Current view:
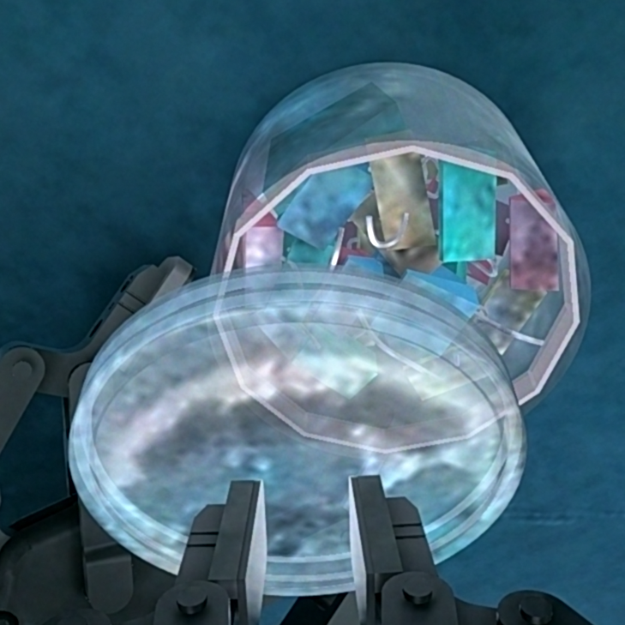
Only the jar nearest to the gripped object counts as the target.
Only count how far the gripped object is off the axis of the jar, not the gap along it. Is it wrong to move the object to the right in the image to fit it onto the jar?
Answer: No
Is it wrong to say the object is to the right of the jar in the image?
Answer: Yes
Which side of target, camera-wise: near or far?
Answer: Far.
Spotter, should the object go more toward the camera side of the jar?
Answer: Yes
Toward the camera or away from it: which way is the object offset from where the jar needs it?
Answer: Away
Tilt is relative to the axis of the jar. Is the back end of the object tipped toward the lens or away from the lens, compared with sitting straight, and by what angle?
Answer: Away from the lens, 7°
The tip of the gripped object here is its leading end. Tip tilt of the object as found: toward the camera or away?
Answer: As found, the tip is tilted 7° toward the camera.
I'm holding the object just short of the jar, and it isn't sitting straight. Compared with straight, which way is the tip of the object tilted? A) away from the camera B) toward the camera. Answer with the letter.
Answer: B
